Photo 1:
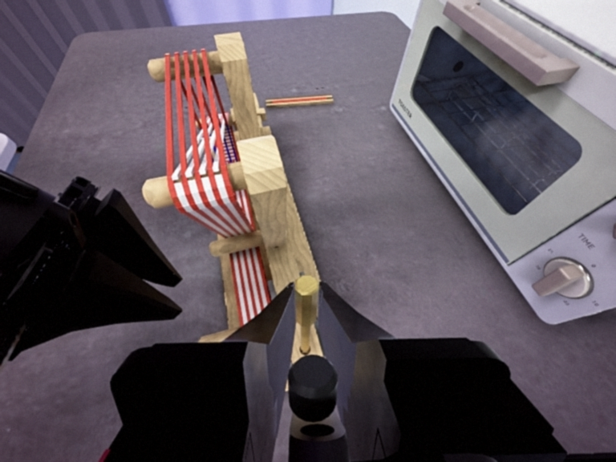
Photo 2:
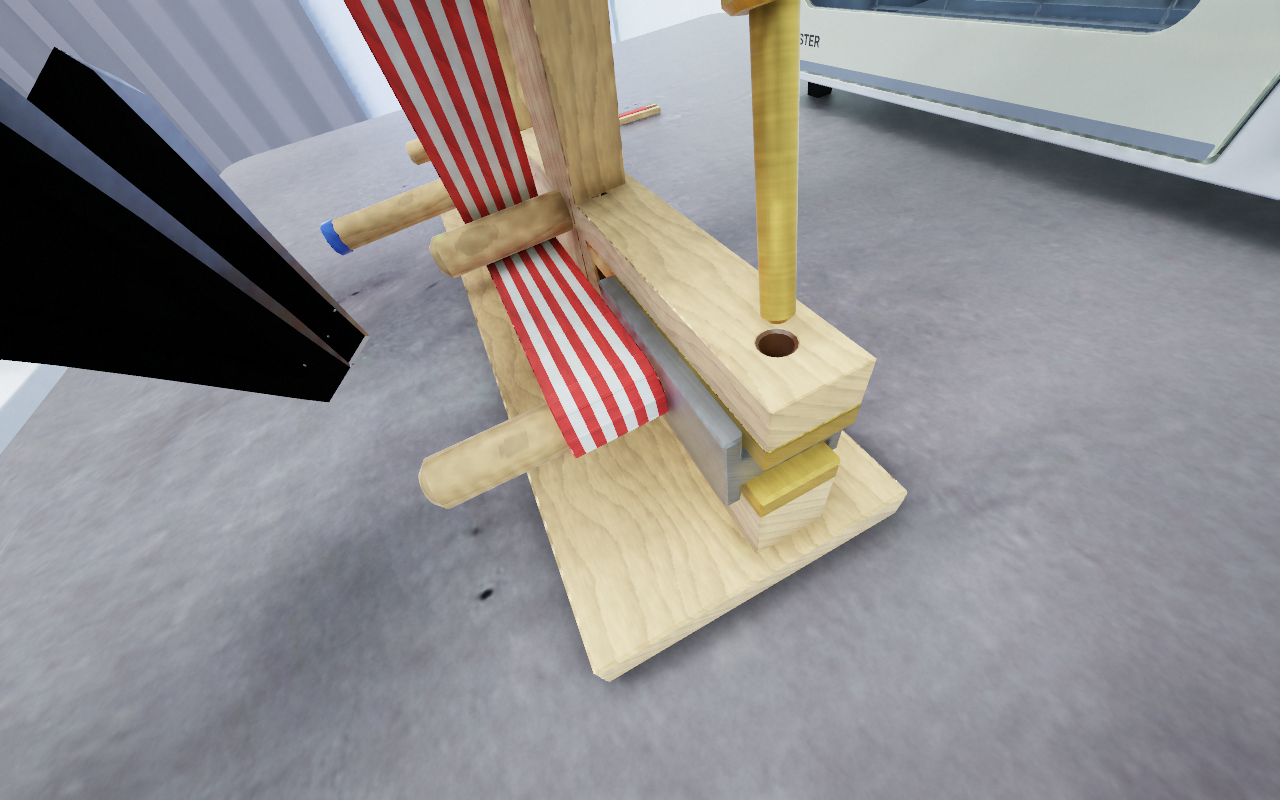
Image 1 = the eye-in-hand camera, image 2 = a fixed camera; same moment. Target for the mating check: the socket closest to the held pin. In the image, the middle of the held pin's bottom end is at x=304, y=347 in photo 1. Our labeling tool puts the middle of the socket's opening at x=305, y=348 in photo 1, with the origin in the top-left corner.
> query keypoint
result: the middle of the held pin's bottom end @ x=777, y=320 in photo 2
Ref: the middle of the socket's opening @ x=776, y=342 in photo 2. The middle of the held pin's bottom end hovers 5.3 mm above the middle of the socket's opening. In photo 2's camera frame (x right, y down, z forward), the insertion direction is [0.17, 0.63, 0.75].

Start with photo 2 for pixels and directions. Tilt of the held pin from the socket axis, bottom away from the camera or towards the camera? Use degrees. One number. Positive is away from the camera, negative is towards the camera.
-13
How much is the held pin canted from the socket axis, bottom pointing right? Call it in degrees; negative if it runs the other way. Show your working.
Bottom at x=777, y=320
30 mm back along its center line: x=775, y=121
If it were straight, that would be at x=795, y=131
The difference has a component of 22.4 px left
At about 8.13 px/mm, that's 22.4 / 8.13 = 2.8 mm
Its upper end leans asin(2.8 / 30) = 5° that way, so its bottom points right
Answer: 5
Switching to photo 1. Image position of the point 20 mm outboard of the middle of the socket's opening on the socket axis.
x=305, y=344
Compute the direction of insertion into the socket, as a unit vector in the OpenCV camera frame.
[-0.01, 0.53, 0.85]
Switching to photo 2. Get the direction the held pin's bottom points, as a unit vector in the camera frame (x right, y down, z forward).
[0.20, 0.79, 0.57]
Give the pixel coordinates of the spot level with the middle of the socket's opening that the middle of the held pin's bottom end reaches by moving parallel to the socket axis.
x=775, y=342
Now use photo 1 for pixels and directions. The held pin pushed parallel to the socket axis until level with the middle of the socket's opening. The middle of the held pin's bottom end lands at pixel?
x=304, y=348
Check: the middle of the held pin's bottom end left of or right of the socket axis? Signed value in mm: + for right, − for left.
-0.2
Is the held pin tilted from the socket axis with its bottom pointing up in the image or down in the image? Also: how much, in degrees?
Down, 14 degrees
